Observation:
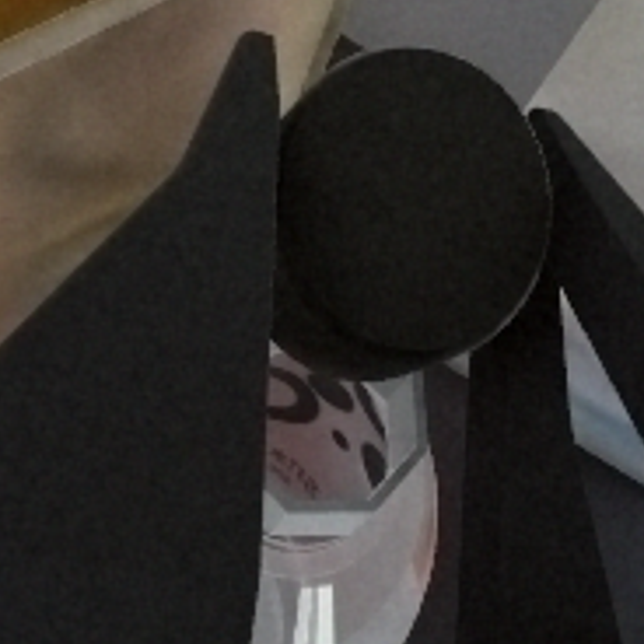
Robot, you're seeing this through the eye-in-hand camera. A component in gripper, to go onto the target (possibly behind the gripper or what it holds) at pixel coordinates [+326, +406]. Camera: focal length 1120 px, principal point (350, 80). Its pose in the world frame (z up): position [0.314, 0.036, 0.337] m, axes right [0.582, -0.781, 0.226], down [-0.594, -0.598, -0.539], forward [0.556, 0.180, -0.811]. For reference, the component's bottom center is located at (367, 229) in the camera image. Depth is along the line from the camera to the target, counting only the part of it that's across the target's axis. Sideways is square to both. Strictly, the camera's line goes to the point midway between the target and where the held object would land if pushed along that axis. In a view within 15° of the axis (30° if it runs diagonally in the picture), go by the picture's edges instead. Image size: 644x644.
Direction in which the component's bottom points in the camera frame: [-0.30, 0.31, 0.90]
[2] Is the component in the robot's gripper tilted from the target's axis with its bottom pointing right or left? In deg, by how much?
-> Left, 11 degrees
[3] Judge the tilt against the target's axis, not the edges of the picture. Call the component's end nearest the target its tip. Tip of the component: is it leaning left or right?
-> Left.
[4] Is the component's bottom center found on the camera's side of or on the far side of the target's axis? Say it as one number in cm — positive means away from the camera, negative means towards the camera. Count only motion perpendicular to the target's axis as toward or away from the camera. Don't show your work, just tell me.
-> 0.9
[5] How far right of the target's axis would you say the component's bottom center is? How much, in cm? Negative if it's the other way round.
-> -0.7
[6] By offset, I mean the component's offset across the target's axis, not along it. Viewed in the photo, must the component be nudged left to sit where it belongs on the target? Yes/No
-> No
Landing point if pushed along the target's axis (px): (317, 319)
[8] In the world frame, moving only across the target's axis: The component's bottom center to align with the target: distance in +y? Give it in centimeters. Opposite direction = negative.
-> -0.8
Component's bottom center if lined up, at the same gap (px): (381, 327)
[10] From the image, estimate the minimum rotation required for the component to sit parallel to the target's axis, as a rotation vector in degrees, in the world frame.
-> [-12, 8, 0]
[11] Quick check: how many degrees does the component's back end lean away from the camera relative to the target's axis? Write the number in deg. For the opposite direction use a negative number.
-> -10
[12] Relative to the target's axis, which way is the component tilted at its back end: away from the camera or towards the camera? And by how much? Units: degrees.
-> Towards, 10 degrees
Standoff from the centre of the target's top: 2.7 cm
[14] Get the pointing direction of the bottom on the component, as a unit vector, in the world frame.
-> [0.14, 0.21, -0.97]
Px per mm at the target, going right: 8.1
